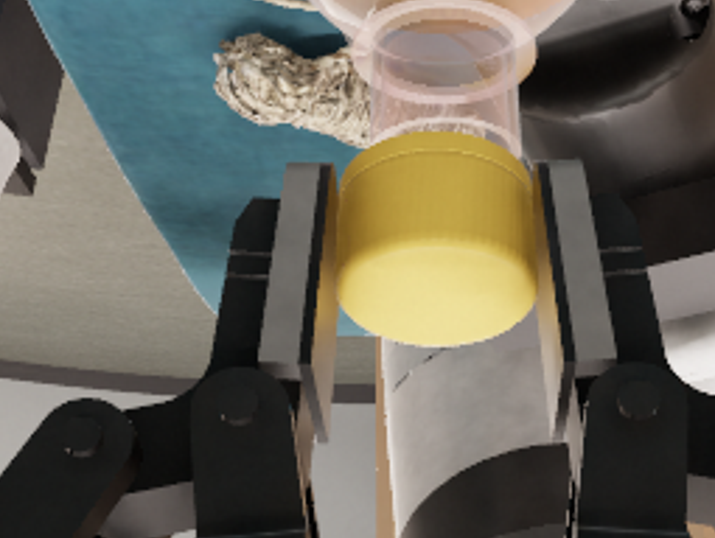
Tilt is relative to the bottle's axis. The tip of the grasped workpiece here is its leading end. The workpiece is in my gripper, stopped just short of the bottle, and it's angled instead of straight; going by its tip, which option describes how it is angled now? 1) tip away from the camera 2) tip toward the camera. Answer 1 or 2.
1
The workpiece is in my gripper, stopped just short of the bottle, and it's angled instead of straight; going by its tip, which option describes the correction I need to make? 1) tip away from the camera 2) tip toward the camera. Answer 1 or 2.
2
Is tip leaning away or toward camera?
away
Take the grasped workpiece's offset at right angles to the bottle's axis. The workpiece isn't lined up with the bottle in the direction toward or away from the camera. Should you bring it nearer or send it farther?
Farther
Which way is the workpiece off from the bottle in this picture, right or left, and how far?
Left, 1.7 mm
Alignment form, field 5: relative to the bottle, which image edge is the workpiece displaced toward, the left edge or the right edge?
Left edge
